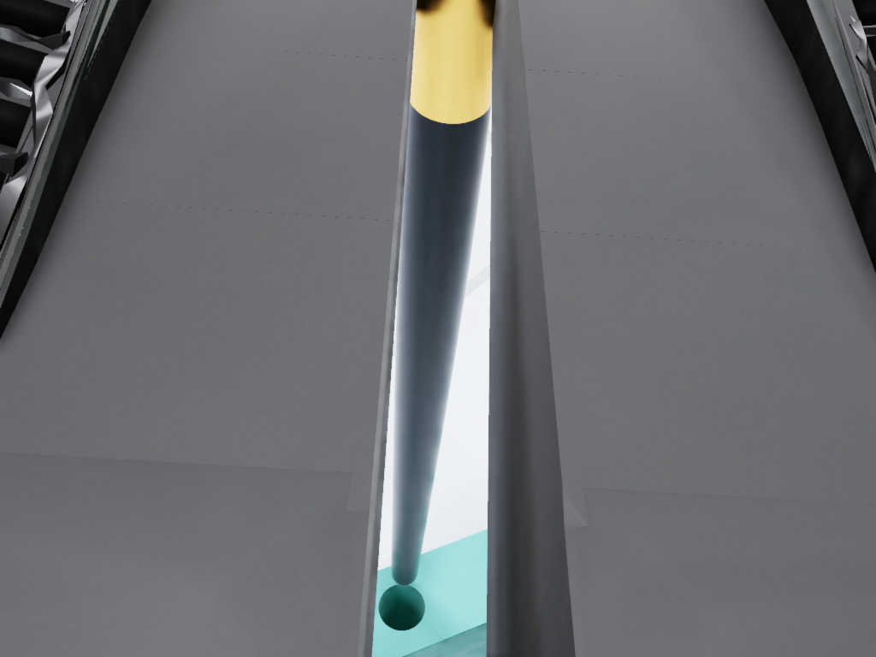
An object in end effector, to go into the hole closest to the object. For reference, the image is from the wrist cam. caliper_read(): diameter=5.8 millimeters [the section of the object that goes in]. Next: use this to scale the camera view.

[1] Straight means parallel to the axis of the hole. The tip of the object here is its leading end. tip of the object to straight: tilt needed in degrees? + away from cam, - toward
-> +5°

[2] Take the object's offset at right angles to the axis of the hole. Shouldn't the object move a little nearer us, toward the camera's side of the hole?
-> Yes

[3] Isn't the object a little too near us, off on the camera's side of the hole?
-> No
